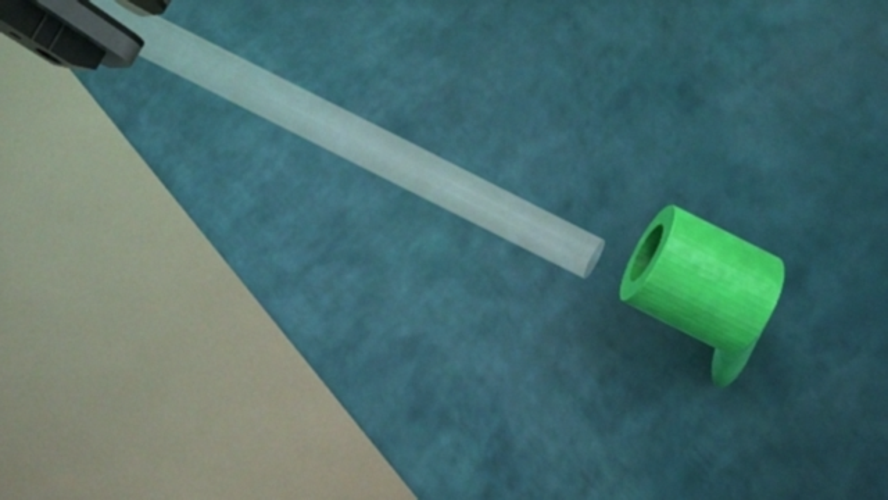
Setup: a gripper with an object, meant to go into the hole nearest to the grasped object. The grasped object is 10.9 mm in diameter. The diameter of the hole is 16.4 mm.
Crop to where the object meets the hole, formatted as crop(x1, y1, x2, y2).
crop(440, 130, 690, 380)
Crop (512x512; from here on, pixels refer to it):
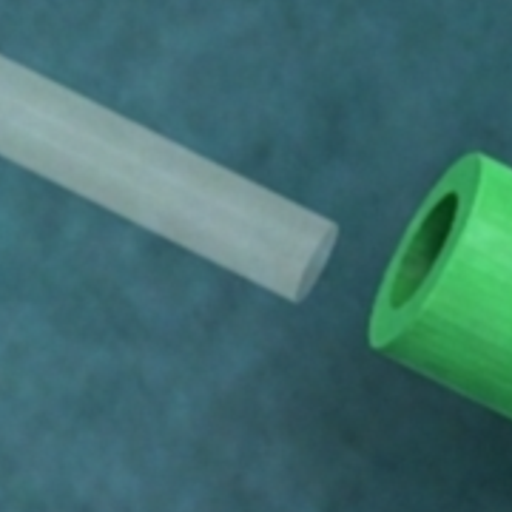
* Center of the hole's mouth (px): (423, 250)
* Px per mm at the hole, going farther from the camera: 1.9
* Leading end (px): (316, 263)
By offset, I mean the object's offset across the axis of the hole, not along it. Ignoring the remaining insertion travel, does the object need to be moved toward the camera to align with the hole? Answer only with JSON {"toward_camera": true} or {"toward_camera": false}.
{"toward_camera": false}
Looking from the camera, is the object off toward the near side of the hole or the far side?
Near side
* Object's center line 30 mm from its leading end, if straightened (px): (98, 154)
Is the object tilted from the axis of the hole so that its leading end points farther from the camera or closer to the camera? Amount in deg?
0°
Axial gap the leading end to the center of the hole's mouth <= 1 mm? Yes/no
No
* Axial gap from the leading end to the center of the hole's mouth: 12 mm
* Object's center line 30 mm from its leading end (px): (98, 154)
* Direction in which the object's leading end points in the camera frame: [0.89, 0.45, 0.02]
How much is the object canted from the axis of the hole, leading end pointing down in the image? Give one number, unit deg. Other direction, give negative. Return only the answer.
0
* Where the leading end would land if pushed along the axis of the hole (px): (404, 307)
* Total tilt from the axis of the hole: 0°
